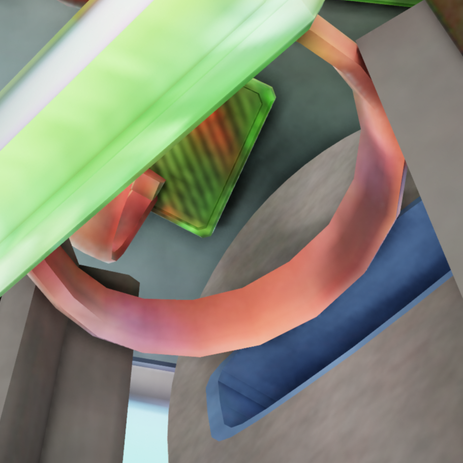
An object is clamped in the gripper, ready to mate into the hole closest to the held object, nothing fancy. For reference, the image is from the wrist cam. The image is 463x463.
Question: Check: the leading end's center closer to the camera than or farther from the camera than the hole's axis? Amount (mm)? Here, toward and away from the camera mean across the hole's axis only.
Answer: closer, 1 mm

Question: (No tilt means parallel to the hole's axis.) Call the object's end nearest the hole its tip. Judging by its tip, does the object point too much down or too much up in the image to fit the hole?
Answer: down

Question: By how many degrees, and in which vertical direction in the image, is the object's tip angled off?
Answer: 6° down

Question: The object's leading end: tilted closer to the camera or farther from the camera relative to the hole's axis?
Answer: farther

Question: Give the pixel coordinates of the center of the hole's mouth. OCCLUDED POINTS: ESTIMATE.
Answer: [336, 309]

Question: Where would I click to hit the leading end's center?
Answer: [309, 292]

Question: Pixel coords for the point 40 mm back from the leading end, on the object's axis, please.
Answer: [111, 105]

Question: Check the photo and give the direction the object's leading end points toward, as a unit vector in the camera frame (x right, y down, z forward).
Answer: [0.65, 0.60, 0.46]

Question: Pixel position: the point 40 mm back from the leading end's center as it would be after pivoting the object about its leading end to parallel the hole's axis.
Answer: [85, 128]

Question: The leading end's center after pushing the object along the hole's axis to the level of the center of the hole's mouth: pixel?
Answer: [338, 313]
